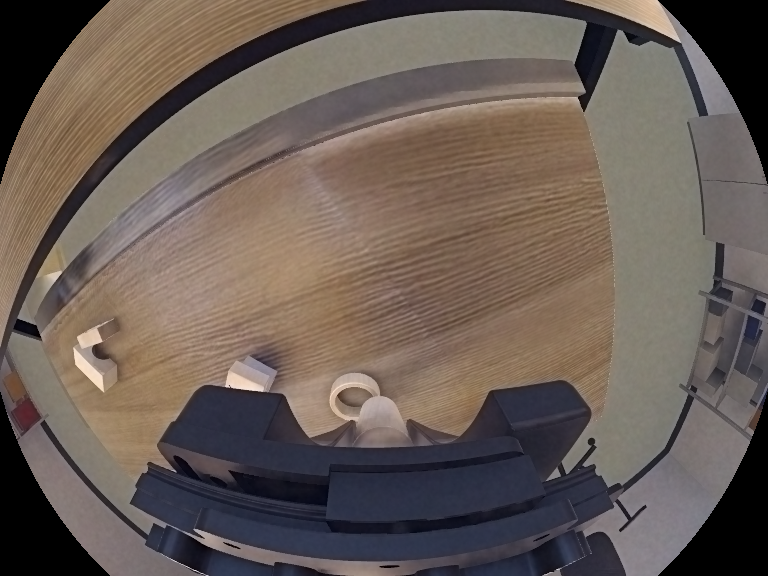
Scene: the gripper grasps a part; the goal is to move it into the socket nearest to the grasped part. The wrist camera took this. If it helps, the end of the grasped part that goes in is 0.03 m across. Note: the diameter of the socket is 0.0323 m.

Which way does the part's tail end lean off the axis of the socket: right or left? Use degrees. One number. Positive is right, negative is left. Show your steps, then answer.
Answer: Leading end at (379, 414)
50 mm back along its center line: (380, 432)
If it were straight, that would be at (383, 463)
The difference has a component of 2.7 px left
At about 1.62 px/mm, that's 2.7 / 1.62 = 1.7 mm
Its tail end leans asin(1.7 / 50) = 2° that way, so its leading end points right
So: -2
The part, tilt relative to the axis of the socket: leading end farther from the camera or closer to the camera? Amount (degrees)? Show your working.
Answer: If it were straight, the part would be seen about 41° from end-on
It's seen about 13° from end-on
Its tail end leans 41 - 13 = 28° closer to the camera, so its leading end points farther from the camera
So: Farther, 28°
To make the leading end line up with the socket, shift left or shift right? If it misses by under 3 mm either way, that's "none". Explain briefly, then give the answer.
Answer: Leading end at (379, 414), socket at (354, 403)
Gap along the axis ≈ 13.8 mm
Pushed straight in, it lands at (378, 403)
Its miss has a component of 23.5 px right
Scale that way ≈ 1.22 px/mm
Offset = 23.5 / 1.22 = 19.3 mm
So: Left
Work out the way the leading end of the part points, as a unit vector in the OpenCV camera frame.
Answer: [-0.03, 0.24, 0.97]
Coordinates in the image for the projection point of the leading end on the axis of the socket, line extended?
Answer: (354, 414)
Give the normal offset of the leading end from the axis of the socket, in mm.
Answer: 19.3 mm
